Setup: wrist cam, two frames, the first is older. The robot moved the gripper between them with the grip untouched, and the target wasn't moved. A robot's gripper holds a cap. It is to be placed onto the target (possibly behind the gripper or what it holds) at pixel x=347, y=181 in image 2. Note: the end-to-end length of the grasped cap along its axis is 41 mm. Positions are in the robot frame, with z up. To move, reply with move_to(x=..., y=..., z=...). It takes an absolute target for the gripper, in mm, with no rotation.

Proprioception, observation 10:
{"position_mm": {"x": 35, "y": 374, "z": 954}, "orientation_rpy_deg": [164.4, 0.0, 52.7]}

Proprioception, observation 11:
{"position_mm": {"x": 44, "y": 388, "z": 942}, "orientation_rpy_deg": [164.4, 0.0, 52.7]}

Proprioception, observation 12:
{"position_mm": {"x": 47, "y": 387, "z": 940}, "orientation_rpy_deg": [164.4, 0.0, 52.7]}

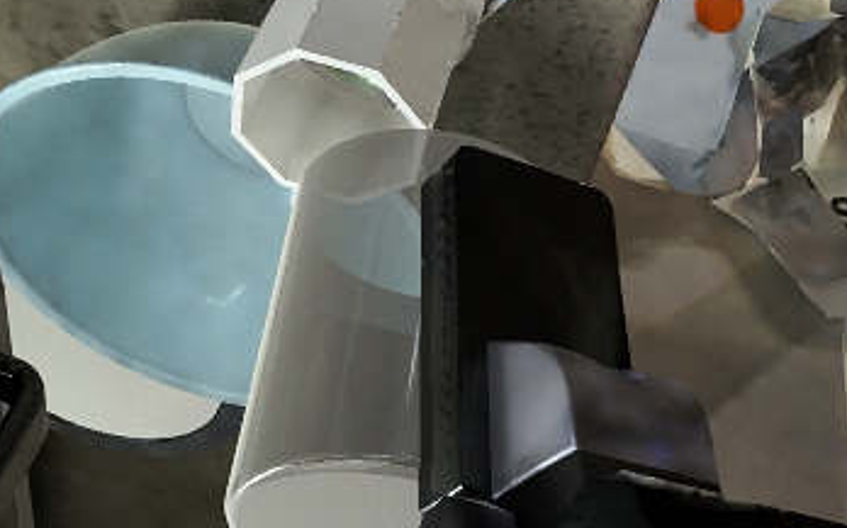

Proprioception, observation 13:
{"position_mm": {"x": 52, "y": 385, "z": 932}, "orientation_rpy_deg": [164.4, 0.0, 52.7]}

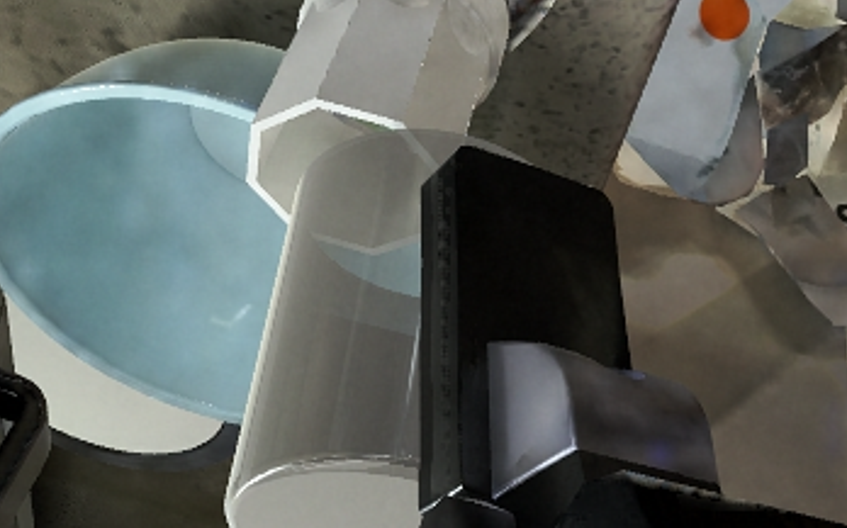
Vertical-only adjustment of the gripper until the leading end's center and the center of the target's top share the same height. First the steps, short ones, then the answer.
Now at {"x": 52, "y": 385, "z": 932}
Move by {"x": 0, "y": 0, "z": -7}
x: 52 + 0 = 52
y: 385 + 0 = 385
z: 932 - 7 = 925
=> move_to(x=52, y=385, z=925)
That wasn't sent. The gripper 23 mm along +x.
move_to(x=75, y=385, z=932)
